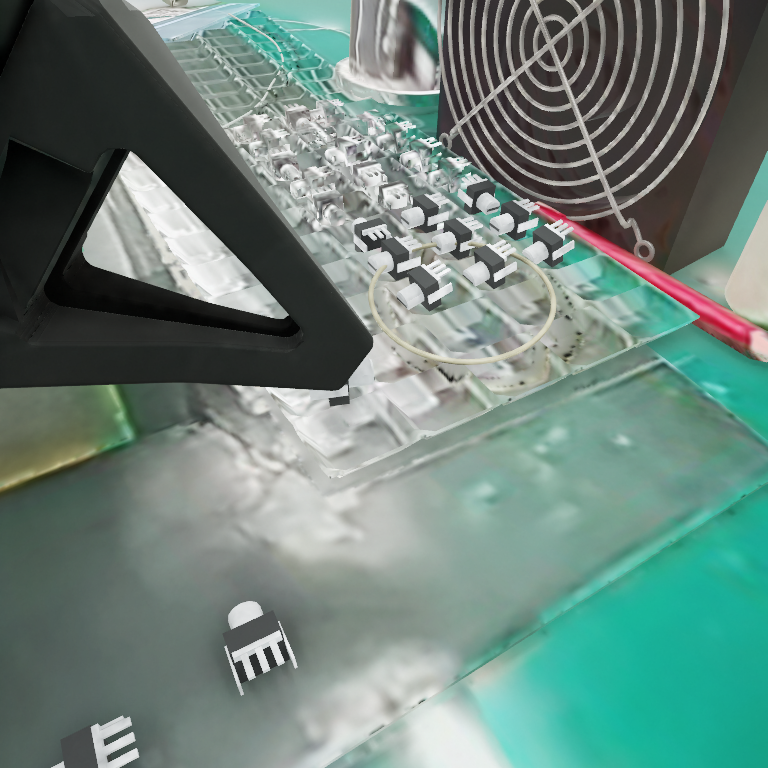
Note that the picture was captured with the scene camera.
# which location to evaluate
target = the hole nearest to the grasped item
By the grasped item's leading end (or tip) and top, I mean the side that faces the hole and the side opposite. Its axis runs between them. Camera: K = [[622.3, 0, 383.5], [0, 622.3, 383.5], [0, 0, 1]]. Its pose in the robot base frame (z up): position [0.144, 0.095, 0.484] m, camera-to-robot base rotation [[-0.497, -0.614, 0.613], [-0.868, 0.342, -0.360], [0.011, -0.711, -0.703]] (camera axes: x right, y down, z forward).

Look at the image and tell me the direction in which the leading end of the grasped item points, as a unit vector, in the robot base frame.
[0.00, -0.01, -1.00]
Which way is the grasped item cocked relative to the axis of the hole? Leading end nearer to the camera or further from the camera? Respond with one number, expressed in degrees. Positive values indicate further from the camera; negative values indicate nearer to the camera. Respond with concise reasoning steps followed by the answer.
Leading end at (336, 390)
10 mm back along its center line: (334, 358)
If it were straight, that would be at (335, 358)
The difference has a component of 0.2 px nearer to the camera
At about 3.03 px/mm, that's 0.2 / 3.03 = 0.1 mm
Its top leans asin(0.1 / 10) = 1° that way, so its leading end points further from the camera
Answer: 1
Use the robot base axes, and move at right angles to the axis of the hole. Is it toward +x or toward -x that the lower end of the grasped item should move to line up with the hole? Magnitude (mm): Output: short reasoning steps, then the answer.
Move to the right ≈ 4.2 mm, along [-0.43, -0.90, 0.00]
Move further from the camera ≈ -4.6 mm, along [0.90, -0.43, 0.00]
x: 4.2 × -0.43 + -4.6 × 0.9 = -5.9 mm
Answer: 5.9 mm -x
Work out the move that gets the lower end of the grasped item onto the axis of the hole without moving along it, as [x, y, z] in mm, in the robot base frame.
[-5.9, -1.8, 0.0]
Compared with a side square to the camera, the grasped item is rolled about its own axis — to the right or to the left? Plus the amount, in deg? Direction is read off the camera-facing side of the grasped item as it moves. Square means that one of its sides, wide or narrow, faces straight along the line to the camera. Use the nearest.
5° right
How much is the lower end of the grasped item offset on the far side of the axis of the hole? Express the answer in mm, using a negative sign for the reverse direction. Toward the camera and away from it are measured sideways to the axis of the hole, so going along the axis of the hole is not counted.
4.6
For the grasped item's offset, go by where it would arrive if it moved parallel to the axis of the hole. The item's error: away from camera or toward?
Away from the camera.
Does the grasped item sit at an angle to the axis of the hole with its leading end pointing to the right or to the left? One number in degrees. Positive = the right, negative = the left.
1
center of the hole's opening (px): (356, 430)
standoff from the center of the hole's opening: 9.4 mm
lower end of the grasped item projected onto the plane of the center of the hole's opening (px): (338, 417)
